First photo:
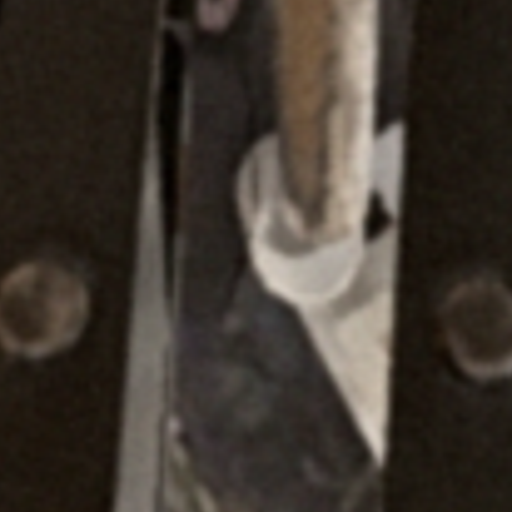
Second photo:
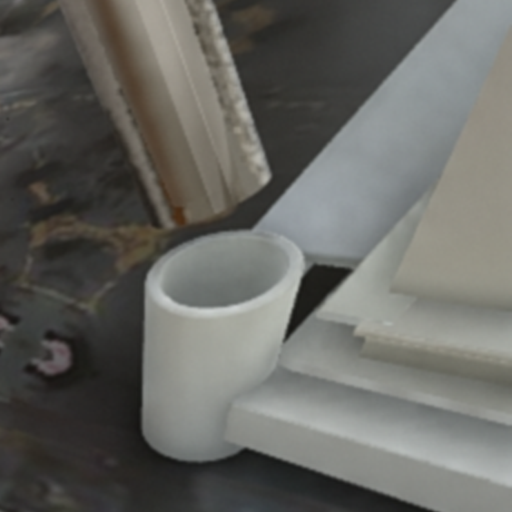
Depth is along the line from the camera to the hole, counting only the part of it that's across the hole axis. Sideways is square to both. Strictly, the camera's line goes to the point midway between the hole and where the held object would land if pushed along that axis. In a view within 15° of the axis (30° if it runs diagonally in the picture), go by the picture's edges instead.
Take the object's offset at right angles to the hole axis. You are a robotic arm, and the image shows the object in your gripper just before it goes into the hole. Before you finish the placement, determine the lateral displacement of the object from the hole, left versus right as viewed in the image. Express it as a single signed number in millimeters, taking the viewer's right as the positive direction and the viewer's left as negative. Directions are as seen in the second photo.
-2.9 mm

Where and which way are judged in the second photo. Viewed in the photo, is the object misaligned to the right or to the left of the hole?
Left

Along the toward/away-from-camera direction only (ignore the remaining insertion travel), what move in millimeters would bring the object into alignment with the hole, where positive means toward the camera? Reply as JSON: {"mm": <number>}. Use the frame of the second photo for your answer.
{"mm": 8.3}

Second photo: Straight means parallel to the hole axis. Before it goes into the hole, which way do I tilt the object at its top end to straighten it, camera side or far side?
Camera side

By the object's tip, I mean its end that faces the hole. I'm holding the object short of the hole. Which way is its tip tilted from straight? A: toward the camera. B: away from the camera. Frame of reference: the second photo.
A

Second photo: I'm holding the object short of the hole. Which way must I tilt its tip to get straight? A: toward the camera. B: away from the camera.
B

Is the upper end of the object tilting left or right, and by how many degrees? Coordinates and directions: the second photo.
Left, 19 degrees
